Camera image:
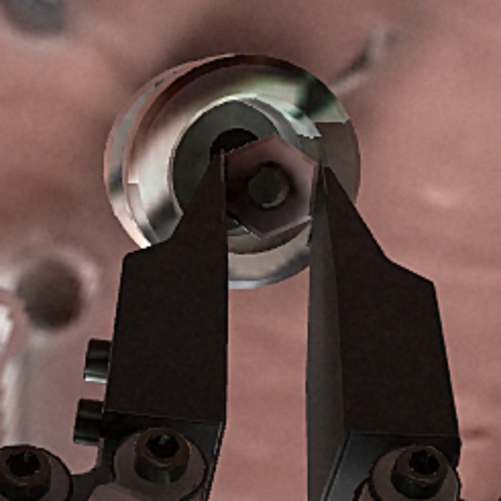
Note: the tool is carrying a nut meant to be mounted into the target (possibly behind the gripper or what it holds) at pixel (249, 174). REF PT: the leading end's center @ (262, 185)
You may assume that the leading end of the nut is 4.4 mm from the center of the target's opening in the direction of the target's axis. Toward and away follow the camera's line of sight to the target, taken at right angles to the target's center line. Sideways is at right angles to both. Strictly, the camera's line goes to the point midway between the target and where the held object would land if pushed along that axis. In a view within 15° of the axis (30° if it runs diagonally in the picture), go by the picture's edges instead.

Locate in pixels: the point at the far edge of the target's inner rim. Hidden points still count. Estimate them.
(317, 210)
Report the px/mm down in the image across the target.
6.3
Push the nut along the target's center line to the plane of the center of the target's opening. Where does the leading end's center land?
(255, 182)
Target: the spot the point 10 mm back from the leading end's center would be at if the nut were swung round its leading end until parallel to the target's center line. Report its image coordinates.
(278, 194)
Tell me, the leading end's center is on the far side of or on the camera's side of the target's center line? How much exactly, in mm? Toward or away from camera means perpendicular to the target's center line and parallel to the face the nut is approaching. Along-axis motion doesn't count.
Far side, 1.5 mm
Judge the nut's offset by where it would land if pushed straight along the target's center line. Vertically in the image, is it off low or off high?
Low
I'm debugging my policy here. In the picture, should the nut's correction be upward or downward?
Upward
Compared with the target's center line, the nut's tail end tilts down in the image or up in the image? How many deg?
Up, 2°
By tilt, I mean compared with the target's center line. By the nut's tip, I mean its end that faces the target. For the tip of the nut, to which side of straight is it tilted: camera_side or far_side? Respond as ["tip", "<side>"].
["tip", "far_side"]
